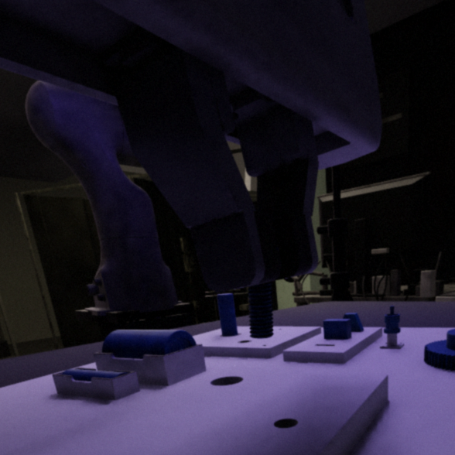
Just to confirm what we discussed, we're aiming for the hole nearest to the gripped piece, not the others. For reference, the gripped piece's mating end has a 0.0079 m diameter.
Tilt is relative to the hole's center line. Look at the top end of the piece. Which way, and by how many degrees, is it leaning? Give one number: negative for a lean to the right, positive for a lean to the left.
-3.6°
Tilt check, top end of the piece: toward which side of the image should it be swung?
Left
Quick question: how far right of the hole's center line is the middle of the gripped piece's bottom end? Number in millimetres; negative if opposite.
-5.6
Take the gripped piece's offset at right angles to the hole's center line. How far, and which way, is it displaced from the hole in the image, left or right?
5.6 mm left
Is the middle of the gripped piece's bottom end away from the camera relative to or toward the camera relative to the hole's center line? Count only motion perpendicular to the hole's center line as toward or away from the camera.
toward
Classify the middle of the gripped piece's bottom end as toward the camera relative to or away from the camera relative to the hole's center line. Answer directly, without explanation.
toward
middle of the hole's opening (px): (285, 423)
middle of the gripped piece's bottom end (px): (261, 336)
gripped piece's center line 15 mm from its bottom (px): (260, 290)
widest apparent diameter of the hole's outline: 24 px
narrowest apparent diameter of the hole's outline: 9 px
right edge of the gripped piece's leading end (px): (273, 335)
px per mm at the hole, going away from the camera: 1.0
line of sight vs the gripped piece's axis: 77.0°
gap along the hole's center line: 34.1 mm
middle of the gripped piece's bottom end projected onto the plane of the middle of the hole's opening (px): (271, 429)
